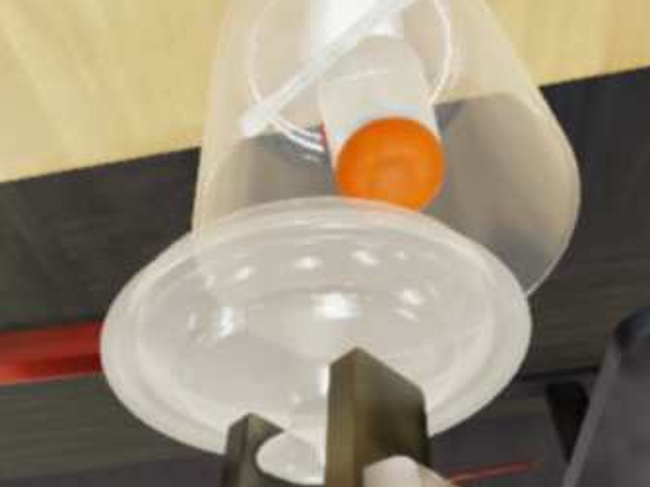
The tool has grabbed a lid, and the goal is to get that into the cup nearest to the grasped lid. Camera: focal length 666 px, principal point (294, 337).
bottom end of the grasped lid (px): (313, 330)
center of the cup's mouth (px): (383, 244)
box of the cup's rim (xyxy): [199, 72, 572, 356]
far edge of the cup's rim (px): (390, 355)
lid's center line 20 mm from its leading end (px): (319, 404)
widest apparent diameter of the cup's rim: 376 px
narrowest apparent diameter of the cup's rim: 276 px
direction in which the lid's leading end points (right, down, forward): [-0.05, -0.81, 0.58]
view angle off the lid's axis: 53.7 deg

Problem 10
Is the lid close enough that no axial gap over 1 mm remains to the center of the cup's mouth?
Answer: no
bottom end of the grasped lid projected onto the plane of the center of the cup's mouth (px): (309, 281)

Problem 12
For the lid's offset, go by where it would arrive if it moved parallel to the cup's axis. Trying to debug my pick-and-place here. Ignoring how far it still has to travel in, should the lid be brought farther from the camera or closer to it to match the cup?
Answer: Closer

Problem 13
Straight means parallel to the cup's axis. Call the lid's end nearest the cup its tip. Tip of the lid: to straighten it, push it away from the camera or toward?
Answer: Away

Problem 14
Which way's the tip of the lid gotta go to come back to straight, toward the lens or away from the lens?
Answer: Away
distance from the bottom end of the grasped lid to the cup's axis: 21 mm
